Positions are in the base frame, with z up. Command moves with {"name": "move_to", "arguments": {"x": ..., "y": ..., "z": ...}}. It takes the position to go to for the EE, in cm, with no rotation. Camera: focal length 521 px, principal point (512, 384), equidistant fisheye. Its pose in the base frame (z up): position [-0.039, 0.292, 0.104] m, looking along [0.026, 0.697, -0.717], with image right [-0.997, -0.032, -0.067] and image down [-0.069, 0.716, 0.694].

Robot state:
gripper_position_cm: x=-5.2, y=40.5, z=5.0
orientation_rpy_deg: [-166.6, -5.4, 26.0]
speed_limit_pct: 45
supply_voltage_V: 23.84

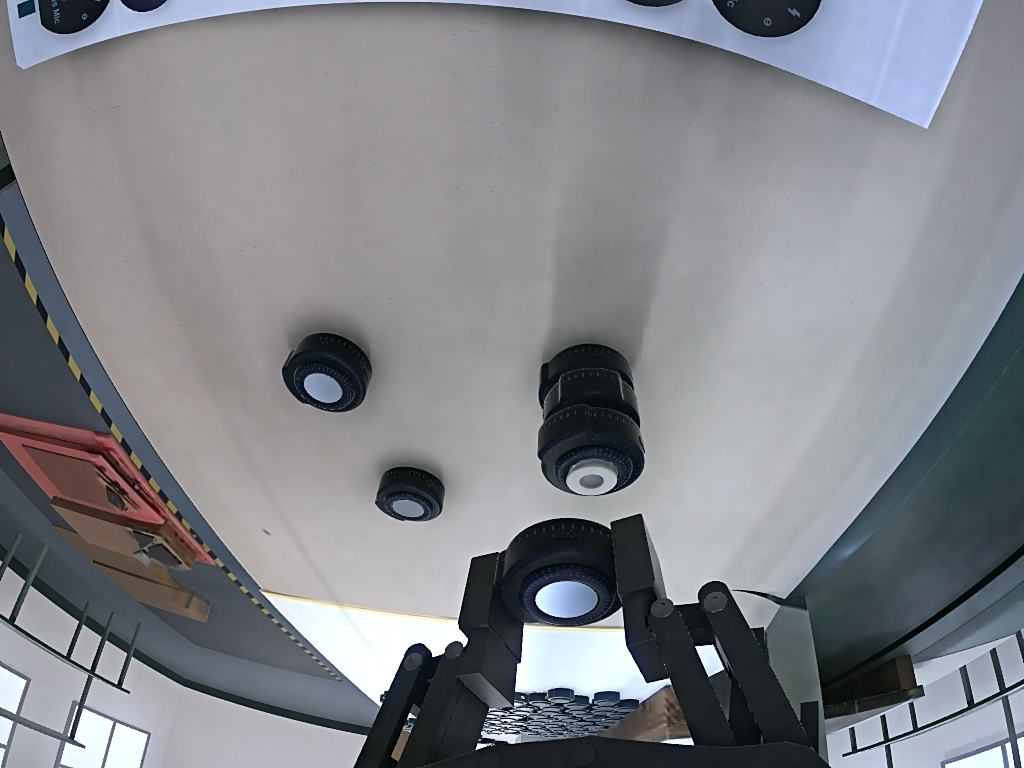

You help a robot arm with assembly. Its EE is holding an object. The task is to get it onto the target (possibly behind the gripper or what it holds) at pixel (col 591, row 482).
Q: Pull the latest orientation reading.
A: [-166.6, -5.4, 26.0]
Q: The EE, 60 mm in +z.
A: {"name": "move_to", "arguments": {"x": -5.2, "y": 40.5, "z": 11.0}}
